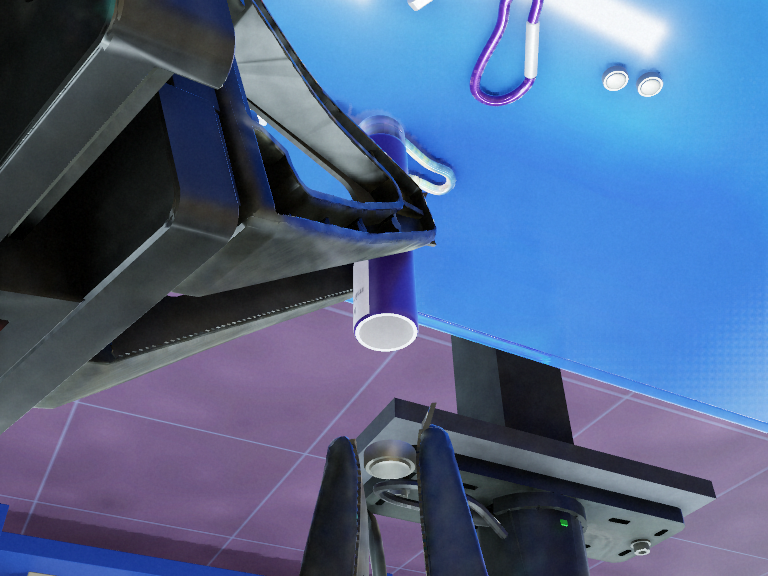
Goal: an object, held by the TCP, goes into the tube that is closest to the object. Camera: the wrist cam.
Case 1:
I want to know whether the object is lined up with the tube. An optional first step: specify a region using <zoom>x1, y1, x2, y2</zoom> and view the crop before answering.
<zoom>230, 160, 580, 510</zoom>
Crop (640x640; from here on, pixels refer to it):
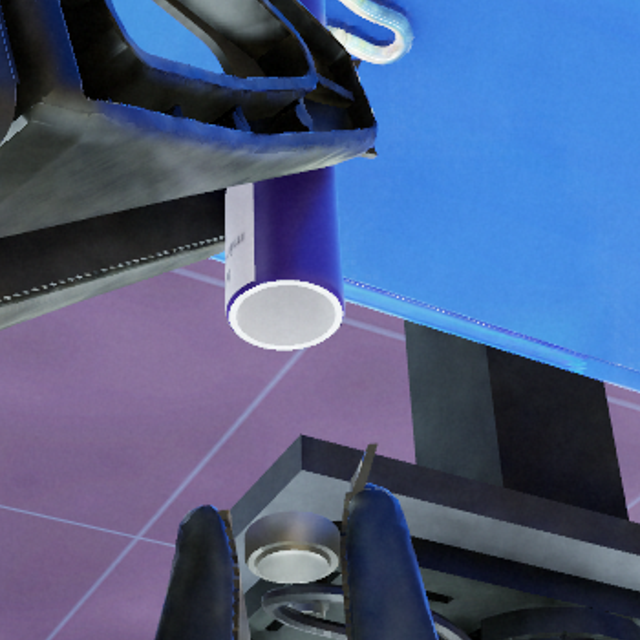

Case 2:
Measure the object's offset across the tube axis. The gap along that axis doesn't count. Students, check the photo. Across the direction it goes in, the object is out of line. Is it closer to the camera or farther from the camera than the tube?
Closer

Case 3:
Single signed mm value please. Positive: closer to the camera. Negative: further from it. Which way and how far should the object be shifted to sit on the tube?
-6.6

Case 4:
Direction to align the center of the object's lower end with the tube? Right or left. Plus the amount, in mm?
Left, 0.2 mm

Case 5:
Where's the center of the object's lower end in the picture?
(292, 533)

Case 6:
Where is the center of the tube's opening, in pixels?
(285, 315)

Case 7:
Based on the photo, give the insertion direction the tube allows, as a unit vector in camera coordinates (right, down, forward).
[-0.01, -0.77, 0.64]

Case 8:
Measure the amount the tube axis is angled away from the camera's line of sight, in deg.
53°

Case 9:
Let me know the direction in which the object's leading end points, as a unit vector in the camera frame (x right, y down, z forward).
[-0.02, -0.77, 0.64]

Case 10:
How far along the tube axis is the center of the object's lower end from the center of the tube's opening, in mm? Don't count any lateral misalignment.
29.9 mm

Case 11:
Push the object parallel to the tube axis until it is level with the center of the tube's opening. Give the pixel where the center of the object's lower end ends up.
(287, 277)
